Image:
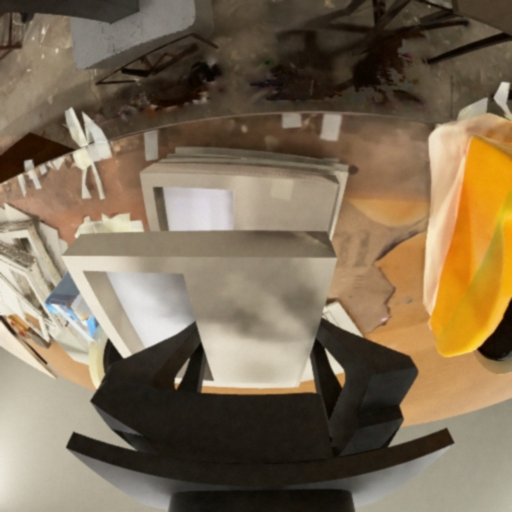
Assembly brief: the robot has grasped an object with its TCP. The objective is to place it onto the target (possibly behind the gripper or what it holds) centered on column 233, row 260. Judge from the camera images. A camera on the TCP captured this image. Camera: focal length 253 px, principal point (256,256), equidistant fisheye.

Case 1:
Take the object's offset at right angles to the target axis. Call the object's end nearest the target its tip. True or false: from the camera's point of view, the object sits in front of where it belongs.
False
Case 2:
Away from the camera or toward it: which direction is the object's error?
Away from the camera.
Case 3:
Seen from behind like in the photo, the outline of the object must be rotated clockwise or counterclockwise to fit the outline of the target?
clockwise
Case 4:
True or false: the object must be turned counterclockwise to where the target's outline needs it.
False
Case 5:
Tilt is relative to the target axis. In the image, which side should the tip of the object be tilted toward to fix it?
Right
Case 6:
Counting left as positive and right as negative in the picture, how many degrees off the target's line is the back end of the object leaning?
-7°
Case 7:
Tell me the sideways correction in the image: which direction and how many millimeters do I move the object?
Right, 4.7 mm
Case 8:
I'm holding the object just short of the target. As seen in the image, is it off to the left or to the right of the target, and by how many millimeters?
To the left, 4.7 mm
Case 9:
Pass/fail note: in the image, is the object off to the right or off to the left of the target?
Off to the left
